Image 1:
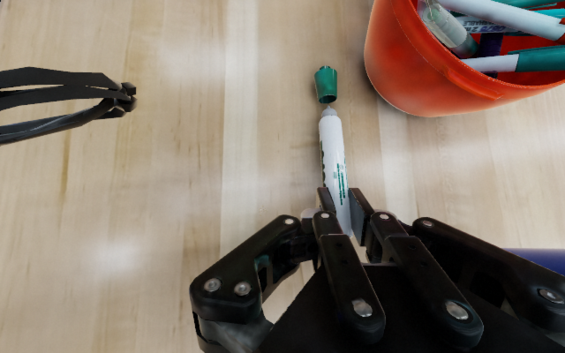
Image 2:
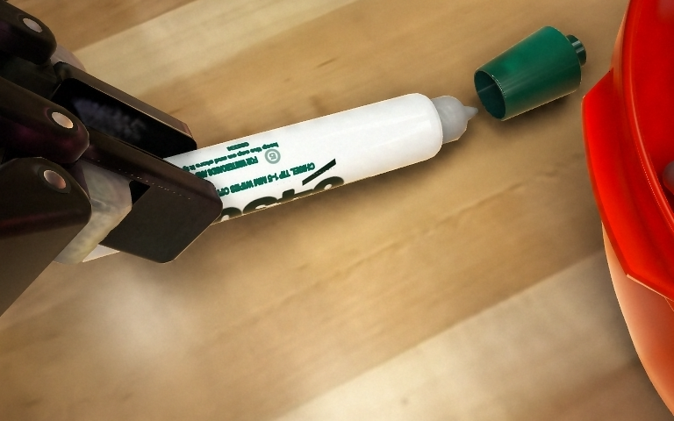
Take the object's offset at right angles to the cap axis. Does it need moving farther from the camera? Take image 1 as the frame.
No.
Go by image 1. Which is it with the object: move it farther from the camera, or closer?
Move it closer to the camera, 2 mm.
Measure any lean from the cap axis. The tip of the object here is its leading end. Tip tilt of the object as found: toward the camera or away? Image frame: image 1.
As found, the tip is tilted 13.3° away from the camera.
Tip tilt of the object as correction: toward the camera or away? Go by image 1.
As correction, the tip should be tilted 13.3° toward the camera.
